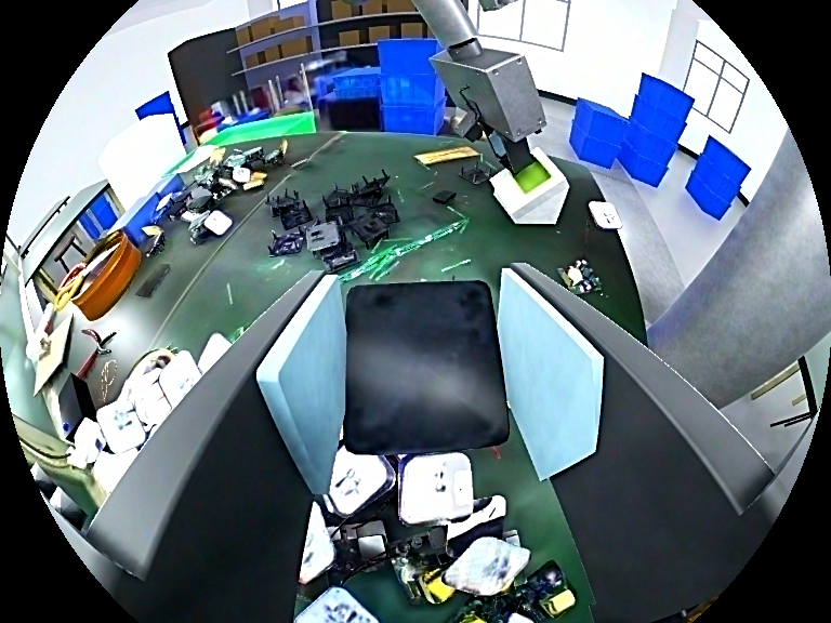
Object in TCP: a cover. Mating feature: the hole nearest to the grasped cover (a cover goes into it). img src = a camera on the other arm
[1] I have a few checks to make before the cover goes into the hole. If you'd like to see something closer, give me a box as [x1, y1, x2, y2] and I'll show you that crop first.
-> [460, 120, 570, 230]
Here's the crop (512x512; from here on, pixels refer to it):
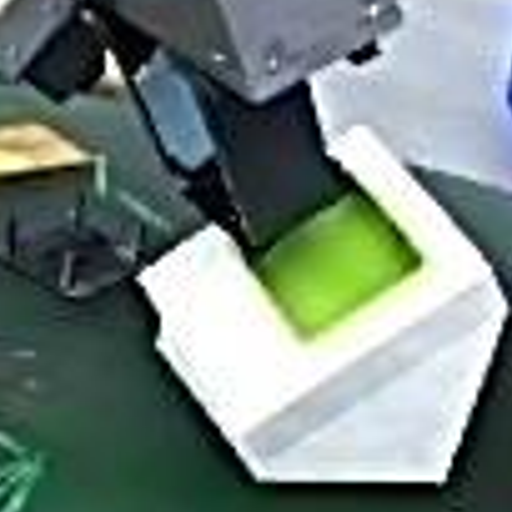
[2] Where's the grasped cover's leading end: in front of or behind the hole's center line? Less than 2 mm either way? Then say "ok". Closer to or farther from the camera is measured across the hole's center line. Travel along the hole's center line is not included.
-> behind
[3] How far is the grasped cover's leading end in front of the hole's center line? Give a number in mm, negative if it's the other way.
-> -26.9
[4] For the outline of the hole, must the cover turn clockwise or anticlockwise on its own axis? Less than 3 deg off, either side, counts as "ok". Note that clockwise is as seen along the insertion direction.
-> clockwise
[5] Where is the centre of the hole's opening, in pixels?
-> x=325, y=251
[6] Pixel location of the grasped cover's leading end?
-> x=262, y=183
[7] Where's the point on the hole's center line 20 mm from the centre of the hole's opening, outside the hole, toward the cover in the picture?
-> x=299, y=211
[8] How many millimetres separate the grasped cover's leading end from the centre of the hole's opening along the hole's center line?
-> 10.7 mm
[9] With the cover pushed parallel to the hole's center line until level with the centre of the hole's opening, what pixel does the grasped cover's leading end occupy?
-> x=277, y=204
